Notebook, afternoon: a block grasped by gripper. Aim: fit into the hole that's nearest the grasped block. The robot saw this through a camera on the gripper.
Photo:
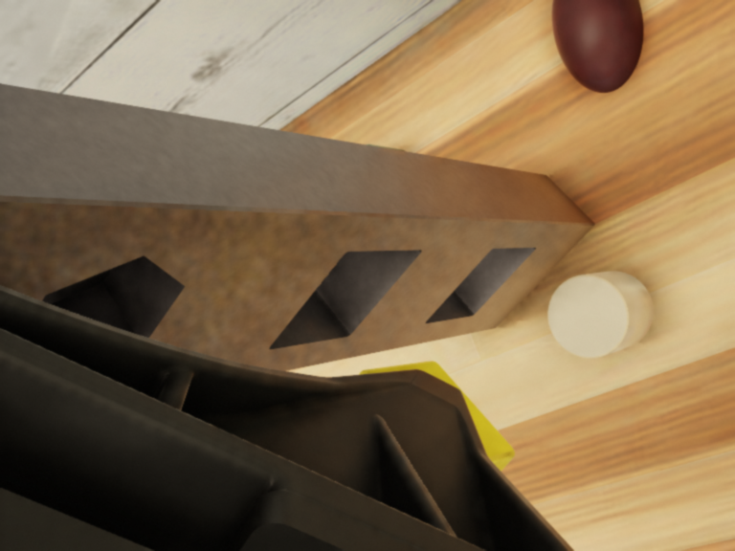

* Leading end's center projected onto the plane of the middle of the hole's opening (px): x=294, y=313
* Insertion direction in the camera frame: [-0.59, -0.72, 0.37]
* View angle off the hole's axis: 68.5°
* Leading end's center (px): x=365, y=406
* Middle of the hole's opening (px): x=347, y=298
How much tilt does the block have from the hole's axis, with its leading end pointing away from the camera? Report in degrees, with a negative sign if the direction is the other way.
7.8
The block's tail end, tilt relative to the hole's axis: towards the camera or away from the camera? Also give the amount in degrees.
Towards, 7.8°
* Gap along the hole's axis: 29 mm
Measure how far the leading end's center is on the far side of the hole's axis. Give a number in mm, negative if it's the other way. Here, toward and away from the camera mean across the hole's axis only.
-14
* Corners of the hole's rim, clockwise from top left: x=346, y=251, x=423, y=249, x=349, y=336, x=267, y=350
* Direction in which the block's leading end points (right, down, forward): [-0.57, -0.66, 0.49]
